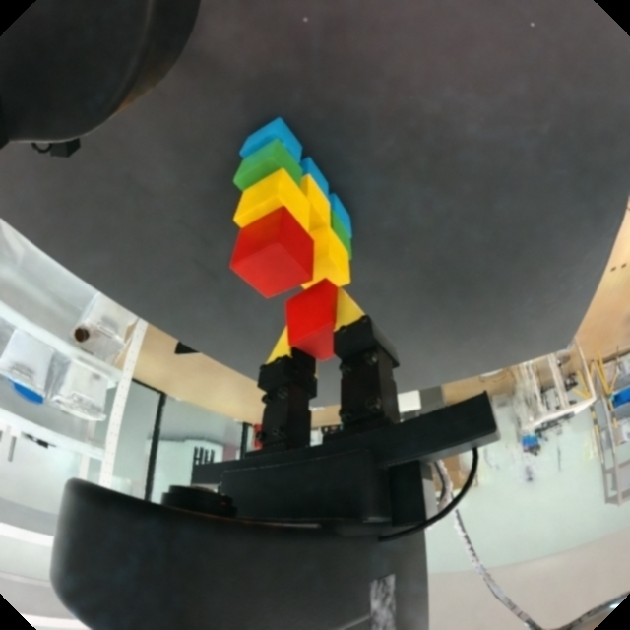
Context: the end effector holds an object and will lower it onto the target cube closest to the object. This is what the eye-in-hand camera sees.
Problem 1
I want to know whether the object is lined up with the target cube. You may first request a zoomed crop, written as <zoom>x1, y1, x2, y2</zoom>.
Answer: <zoom>230, 220, 380, 370</zoom>
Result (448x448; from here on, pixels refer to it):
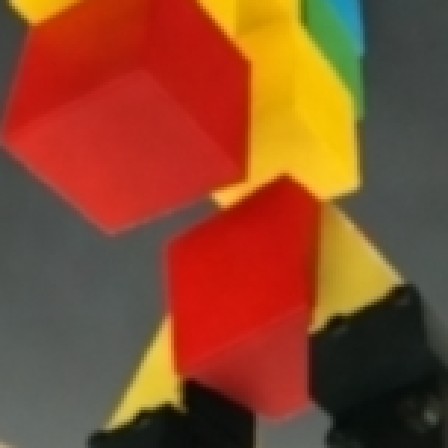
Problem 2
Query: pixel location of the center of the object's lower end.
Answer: (270, 240)
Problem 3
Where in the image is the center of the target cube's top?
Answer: (267, 173)
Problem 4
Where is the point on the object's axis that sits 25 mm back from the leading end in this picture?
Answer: (286, 349)
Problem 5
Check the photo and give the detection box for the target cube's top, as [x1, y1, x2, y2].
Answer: [169, 105, 361, 230]
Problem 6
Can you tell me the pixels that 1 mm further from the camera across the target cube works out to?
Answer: 3.0
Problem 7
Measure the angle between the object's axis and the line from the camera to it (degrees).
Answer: 52.6°
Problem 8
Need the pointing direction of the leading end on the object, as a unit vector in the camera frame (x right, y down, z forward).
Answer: [-0.10, -0.82, 0.57]
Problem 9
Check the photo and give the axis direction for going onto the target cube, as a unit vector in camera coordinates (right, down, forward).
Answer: [0.02, -0.84, 0.55]
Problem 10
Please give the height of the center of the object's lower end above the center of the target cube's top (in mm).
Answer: 21.3 mm
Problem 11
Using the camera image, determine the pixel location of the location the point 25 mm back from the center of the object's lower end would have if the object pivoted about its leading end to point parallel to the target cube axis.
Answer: (269, 351)
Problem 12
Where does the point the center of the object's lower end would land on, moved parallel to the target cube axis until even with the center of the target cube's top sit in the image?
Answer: (271, 159)
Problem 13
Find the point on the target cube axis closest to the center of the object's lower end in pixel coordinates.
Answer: (266, 253)
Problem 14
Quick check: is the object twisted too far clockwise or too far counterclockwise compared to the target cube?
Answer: counterclockwise
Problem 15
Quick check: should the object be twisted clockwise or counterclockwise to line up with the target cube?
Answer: clockwise
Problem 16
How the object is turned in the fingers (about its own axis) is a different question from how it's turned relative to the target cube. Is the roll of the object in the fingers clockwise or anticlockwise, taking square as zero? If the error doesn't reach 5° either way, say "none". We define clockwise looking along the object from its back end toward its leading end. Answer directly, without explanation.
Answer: none
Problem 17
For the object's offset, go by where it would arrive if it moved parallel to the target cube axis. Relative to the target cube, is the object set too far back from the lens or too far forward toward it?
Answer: Too far forward toward the lens, 4.3 mm.
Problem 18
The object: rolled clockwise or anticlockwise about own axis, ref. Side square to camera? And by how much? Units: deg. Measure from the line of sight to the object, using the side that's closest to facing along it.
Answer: Anticlockwise, 32.6°
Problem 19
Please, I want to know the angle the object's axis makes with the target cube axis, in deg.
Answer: 7.2°
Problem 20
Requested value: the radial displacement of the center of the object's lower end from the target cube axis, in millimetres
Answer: 4.4 mm
